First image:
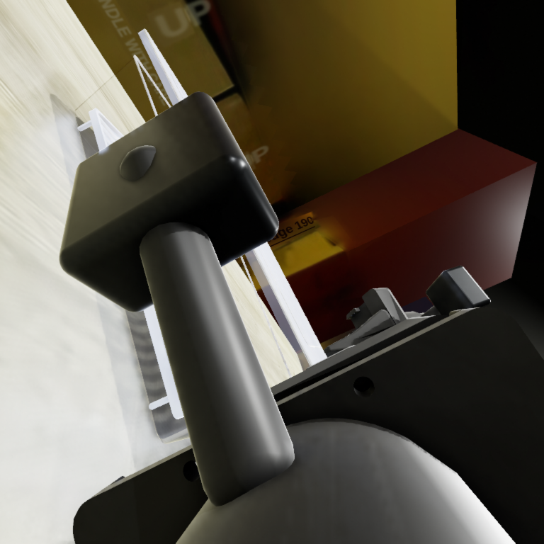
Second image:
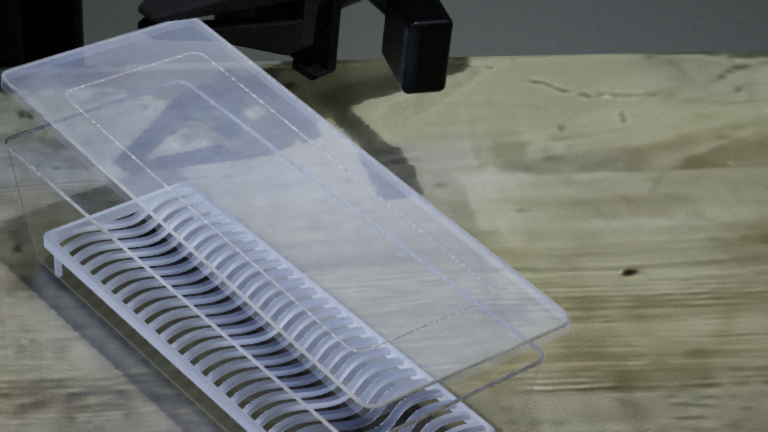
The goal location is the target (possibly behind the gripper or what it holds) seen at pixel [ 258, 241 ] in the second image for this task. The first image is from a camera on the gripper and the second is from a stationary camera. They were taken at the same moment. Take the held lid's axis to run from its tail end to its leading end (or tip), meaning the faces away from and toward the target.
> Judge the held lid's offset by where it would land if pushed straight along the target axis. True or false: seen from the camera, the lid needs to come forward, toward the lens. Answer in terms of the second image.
True

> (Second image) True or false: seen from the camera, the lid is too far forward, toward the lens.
False

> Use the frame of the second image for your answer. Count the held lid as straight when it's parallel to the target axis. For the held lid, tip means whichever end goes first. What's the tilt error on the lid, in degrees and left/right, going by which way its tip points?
3° left

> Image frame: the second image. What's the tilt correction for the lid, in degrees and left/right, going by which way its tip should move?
3° right

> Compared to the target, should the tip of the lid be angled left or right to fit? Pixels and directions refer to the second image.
Right.

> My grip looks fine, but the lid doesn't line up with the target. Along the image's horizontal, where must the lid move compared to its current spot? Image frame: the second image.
To the left of it.

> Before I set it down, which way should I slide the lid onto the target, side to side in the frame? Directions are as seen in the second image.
Left
